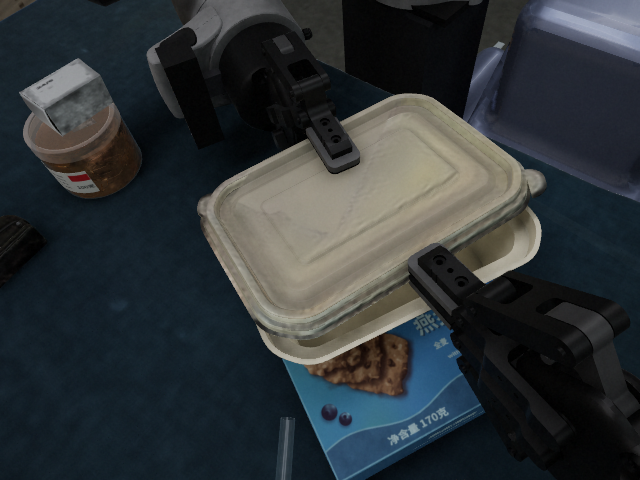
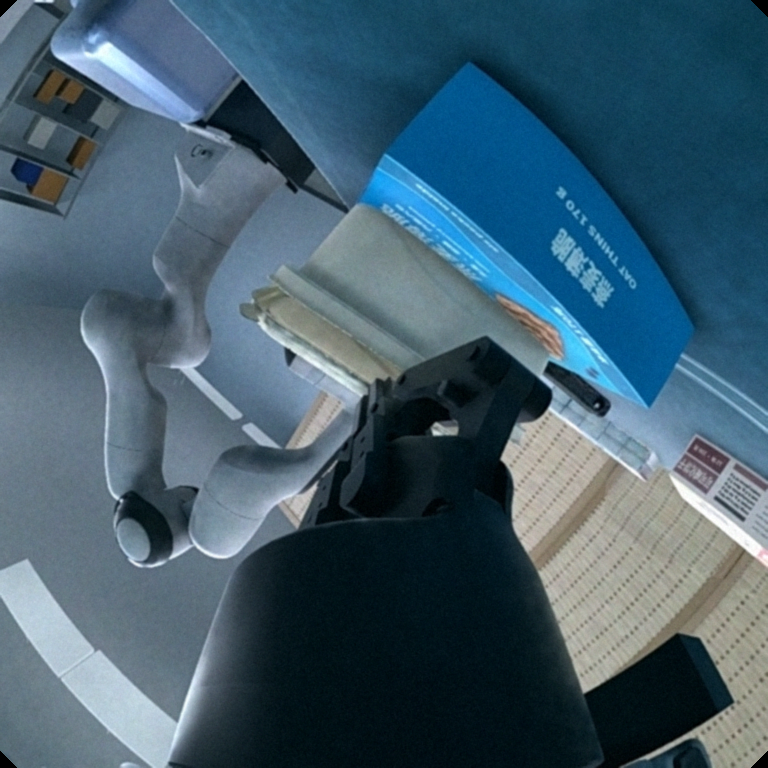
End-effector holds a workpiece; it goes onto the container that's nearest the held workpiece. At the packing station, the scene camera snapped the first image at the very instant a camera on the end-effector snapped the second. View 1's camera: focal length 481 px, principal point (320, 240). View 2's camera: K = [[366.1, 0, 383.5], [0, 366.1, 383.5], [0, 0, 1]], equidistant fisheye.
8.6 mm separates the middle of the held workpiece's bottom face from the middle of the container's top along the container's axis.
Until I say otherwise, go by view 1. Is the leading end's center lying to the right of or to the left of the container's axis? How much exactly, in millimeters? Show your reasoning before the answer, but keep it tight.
Leading end at (360, 200), container at (375, 227)
Gap along the axis ≈ 8.6 mm
Pushed straight on, it lands at (360, 208)
Its miss has a component of 14.9 px left
Scale that way ≈ 1.61 px/mm
Offset = 14.9 / 1.61 = 9.3 mm
Final answer: Left, 9.3 mm
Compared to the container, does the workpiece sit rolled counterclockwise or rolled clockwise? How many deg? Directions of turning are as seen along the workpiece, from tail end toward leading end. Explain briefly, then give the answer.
Across its leading end, its midline runs from (226, 274) to (477, 135)
Matched to the container, that would run from (220, 262) to (487, 143)
So it's rolled about 6° counterclockwise
Final answer: Counterclockwise, 6 deg
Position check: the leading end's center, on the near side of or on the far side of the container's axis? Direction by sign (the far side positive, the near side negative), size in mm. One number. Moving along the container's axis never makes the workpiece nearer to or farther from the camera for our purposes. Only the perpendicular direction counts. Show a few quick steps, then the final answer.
View 1: leading end at (360, 200), container at (375, 227)
View 2: leading end at (385, 359), container at (396, 354)
Let g be the gap along the axis, d the offset away from view 1's camera, and s the offset to the right in view 1
s ≈ -9.3 mm
In view 1 it looks 16.6 mm out along the axis: 0.55 g + 0.83 d + 0.02 s = 16.6
In view 2 it looks 7.3 mm out along the axis: 1.0 g - 0.05 d + 0.05 s = 7.3
Solving: g = 8.5 mm, d = 14.6 mm
Final answer: 14.6
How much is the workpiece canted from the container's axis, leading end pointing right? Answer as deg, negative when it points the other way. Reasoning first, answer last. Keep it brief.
Leading end at (360, 200)
10 mm back along its center line: (359, 189)
If it were straight, that would be at (359, 190)
The difference has a component of 1.0 px left
At about 1.67 px/mm, that's 1.0 / 1.67 = 0.6 mm
Its tail end leans asin(0.6 / 10) = 3° that way, so its leading end points right
Final answer: 3
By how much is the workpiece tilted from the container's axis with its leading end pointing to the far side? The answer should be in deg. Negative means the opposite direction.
-5
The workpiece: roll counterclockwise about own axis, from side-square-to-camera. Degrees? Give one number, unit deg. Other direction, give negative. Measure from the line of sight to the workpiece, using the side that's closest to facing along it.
29
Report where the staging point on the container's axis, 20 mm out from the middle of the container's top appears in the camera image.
(375, 208)
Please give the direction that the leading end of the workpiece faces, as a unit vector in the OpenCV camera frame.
[0.14, 0.59, 0.79]
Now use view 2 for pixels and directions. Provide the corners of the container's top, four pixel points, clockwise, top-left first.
(258, 276), (284, 272), (461, 392), (536, 462)
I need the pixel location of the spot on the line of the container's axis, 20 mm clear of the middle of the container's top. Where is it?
(378, 379)
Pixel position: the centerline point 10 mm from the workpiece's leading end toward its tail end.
(377, 370)
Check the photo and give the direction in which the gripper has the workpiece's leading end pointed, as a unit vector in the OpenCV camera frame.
[0.58, -0.77, -0.26]
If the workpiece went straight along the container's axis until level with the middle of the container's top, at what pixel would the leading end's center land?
(392, 349)
